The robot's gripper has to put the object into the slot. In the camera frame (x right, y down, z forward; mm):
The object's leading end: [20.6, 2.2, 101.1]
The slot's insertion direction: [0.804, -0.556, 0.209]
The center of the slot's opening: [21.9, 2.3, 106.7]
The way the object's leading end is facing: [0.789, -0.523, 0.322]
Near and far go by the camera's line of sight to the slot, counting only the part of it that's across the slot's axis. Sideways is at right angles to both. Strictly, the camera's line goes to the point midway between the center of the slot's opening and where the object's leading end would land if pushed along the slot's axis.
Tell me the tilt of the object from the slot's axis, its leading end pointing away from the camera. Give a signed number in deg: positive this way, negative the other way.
7

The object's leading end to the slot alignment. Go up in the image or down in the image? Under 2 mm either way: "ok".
ok

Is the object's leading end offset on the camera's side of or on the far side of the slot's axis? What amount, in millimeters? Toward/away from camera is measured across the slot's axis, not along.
camera's side, 5 mm

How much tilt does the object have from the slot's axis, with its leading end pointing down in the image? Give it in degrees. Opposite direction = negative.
0
